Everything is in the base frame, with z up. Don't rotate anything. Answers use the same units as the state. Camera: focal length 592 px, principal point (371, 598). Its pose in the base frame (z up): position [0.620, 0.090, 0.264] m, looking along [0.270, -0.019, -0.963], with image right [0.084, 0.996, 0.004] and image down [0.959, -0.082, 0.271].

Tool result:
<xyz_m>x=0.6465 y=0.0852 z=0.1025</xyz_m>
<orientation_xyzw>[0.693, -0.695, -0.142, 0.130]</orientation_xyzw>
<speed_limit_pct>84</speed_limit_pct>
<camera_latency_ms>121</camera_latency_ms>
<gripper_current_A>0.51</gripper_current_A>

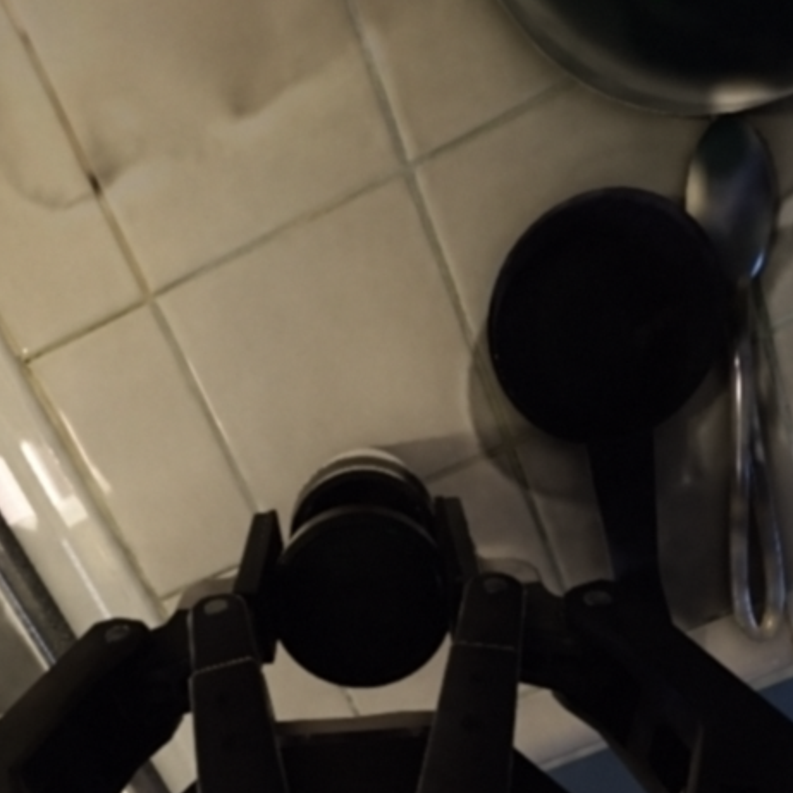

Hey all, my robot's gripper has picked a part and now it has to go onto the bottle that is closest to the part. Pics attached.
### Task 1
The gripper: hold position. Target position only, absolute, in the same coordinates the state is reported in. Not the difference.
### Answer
x=0.6465 y=0.0852 z=0.1025
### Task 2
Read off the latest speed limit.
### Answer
84%
